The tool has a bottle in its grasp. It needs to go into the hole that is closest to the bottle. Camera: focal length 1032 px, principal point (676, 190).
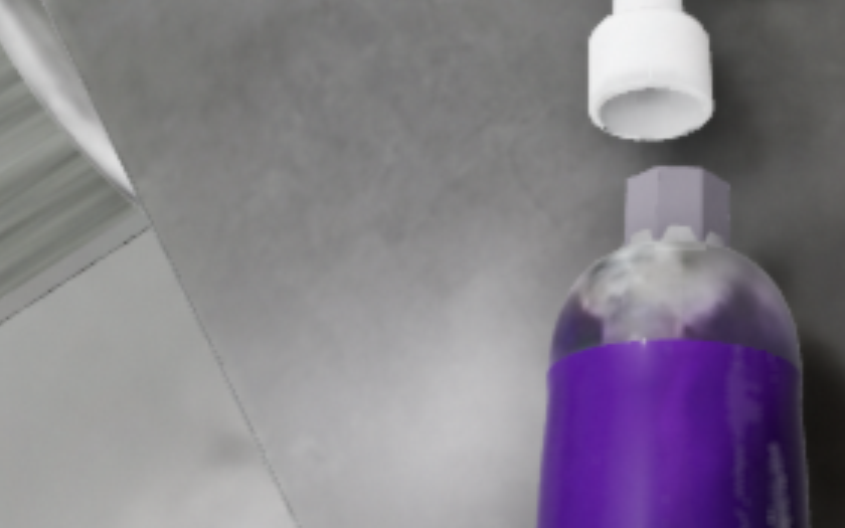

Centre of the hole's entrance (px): (651, 113)
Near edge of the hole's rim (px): (649, 87)
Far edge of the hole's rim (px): (652, 137)
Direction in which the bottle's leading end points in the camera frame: [0.01, -0.89, 0.46]
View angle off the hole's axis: 62.6 degrees
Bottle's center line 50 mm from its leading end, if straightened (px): (687, 438)
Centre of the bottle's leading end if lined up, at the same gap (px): (654, 204)
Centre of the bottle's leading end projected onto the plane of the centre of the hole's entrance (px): (672, 98)
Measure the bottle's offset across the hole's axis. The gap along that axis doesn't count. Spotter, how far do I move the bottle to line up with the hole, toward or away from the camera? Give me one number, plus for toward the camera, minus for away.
-6.8 mm
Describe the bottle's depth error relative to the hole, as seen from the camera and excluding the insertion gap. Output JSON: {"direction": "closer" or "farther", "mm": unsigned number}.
{"direction": "closer", "mm": 6.8}
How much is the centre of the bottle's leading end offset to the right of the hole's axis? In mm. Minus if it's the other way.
4.7
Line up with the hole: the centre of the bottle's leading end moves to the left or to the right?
Left
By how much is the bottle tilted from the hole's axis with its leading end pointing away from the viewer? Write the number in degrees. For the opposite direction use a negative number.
4.5
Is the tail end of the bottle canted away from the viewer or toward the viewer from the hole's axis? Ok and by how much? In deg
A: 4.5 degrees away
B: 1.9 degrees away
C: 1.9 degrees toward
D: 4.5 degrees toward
D
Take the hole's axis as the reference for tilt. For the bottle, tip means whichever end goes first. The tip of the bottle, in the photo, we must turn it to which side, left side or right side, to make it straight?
left
